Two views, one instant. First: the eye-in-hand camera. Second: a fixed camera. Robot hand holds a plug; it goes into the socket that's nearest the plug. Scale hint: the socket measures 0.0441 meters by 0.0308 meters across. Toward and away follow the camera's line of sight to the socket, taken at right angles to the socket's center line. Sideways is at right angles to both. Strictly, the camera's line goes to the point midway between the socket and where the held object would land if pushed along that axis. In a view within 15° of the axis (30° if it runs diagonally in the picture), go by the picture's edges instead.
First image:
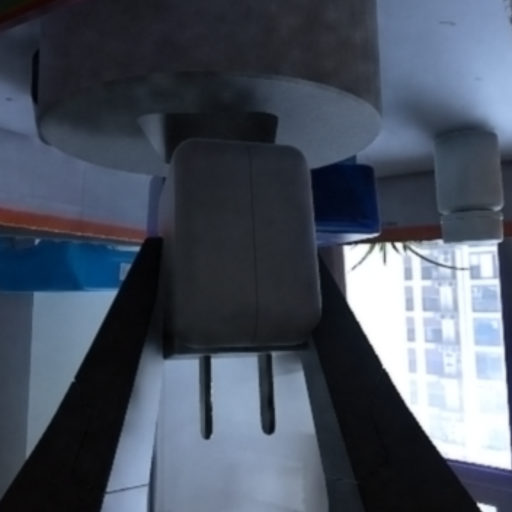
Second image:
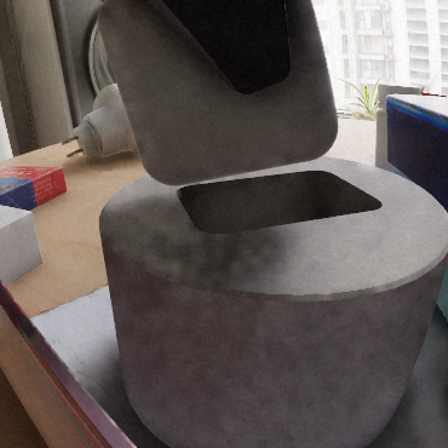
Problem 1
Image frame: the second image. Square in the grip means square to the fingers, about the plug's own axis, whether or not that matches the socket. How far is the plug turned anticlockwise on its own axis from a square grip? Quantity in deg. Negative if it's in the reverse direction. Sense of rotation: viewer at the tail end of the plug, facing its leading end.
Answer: -15
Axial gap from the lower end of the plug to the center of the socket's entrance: 8 mm
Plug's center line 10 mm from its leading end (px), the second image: (233,116)
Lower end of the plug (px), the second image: (242,159)
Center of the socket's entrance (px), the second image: (276,195)
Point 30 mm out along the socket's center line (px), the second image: (270,61)
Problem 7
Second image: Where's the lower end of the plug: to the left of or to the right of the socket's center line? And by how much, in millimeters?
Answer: 8 mm left
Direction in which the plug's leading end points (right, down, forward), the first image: [-0.04, -0.96, 0.28]
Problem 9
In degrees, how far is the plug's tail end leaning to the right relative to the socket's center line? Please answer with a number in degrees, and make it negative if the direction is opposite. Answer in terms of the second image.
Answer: -9
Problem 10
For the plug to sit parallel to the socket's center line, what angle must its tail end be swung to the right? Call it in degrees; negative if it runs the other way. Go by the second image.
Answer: 9
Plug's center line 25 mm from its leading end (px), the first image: (228,273)
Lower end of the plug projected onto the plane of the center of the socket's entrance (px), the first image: (224,134)
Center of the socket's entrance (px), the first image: (213,143)
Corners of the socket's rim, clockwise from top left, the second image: (172,187), (324,168), (391,207), (200,237)
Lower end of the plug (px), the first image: (225,169)
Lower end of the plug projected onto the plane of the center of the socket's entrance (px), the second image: (244,195)
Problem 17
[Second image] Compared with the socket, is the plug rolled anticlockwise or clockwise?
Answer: Clockwise
